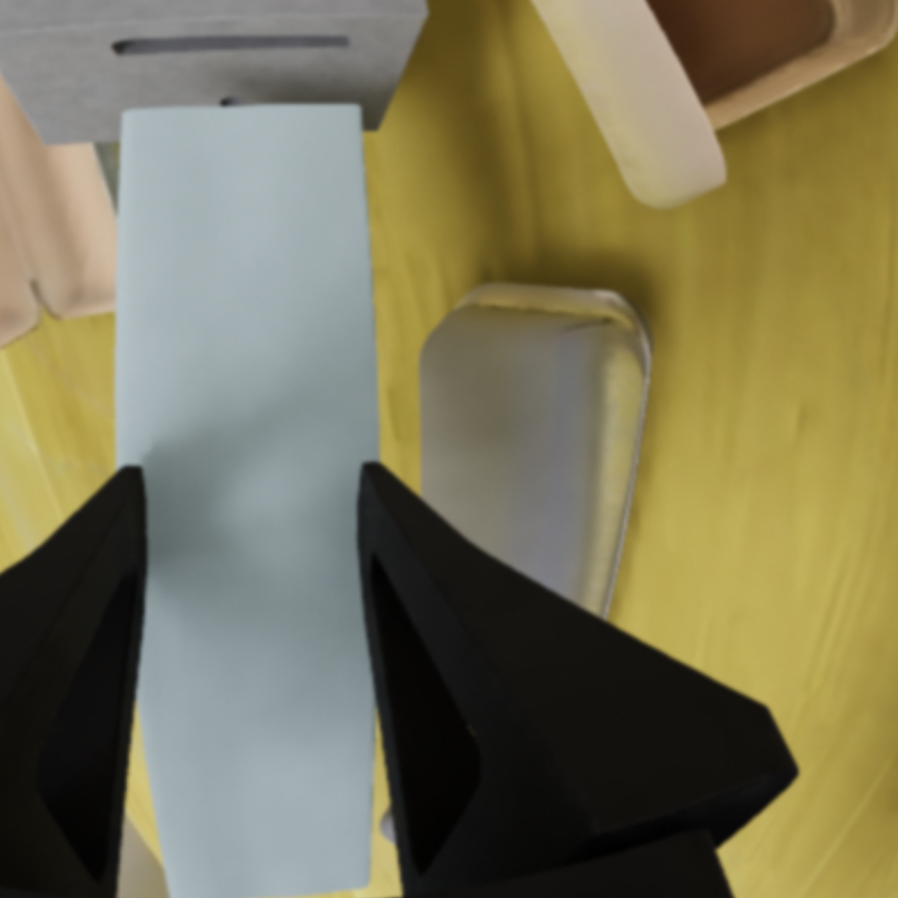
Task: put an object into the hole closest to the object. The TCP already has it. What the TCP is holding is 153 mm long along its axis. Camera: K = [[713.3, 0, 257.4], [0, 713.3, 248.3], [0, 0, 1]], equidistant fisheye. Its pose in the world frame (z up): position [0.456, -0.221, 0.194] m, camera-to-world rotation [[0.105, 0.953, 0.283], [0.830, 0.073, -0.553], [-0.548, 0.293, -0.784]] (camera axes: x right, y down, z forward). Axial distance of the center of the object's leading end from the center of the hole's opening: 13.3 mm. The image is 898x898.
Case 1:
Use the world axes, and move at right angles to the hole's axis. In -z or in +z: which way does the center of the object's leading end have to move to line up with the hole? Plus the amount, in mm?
0.9 mm +z
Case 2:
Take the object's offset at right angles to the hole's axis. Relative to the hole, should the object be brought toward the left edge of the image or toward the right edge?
It should be brought toward the left edge.
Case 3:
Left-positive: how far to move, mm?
1.5 mm
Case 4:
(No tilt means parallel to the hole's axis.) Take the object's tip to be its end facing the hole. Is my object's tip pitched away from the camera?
No.
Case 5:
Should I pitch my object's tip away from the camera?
Yes.
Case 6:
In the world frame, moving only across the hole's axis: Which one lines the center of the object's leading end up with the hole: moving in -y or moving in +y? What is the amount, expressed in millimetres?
1.2 mm -y
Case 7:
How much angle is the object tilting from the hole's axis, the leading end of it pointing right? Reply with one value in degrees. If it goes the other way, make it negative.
1.3
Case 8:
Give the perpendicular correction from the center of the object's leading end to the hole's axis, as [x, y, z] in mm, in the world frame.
[-0.1, -1.2, 0.9]
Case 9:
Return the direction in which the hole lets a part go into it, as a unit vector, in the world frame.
[-0.85, -0.26, -0.45]
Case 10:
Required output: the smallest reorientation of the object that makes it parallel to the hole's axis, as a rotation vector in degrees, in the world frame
[-1, -4, 4]
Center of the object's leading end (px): (243, 106)
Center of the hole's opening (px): (231, 42)
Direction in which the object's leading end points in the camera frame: [-0.03, -0.99, 0.17]
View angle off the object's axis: 69.0 deg
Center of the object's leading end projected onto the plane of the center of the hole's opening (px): (240, 41)
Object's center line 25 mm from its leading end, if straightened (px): (250, 244)
